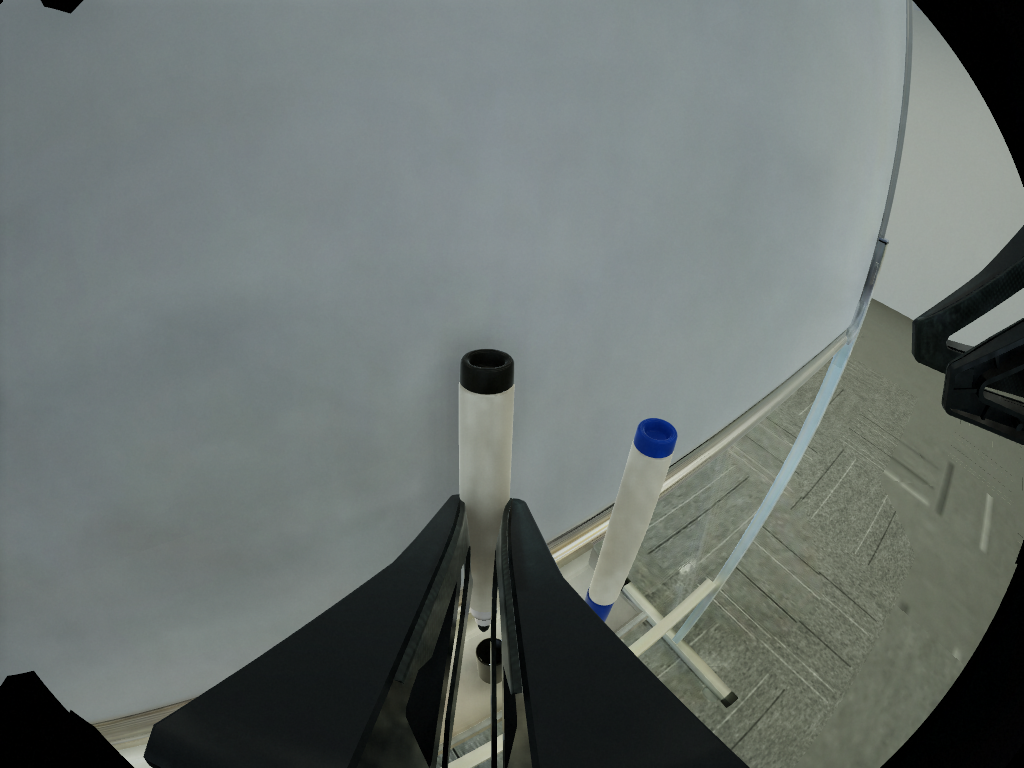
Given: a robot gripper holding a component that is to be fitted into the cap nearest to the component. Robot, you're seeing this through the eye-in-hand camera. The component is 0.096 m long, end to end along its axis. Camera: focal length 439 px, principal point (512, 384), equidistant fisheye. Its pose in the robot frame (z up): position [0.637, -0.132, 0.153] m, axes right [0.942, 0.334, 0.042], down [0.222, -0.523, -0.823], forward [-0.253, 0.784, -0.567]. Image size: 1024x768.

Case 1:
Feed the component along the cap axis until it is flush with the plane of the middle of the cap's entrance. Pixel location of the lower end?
(483, 633)
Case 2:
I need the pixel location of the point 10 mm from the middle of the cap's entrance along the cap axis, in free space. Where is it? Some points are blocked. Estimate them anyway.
(492, 640)
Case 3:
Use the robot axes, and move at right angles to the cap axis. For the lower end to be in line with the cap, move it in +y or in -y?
-y
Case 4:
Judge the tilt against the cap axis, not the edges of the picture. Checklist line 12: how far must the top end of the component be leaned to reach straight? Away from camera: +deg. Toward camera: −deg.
-6°
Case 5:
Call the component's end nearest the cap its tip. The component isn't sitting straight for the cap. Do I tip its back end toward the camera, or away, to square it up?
Toward
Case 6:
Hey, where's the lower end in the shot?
(483, 630)
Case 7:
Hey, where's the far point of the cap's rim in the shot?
(492, 639)
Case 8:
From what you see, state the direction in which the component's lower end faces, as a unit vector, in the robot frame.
[0.03, -0.10, -0.99]
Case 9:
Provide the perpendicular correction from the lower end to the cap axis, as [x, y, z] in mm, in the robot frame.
[4.9, -5.2, 0.0]
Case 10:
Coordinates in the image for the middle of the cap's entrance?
(492, 651)
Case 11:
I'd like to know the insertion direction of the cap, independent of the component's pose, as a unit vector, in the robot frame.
[0.00, 0.00, -1.00]
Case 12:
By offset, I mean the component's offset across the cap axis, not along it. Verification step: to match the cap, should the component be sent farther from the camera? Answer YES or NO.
NO
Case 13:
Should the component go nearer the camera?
Yes
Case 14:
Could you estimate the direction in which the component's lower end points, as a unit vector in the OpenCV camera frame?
[-0.05, 0.88, 0.48]
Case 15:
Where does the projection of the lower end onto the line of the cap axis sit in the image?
(492, 648)
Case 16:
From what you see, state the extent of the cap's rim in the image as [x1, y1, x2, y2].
[478, 639, 506, 663]
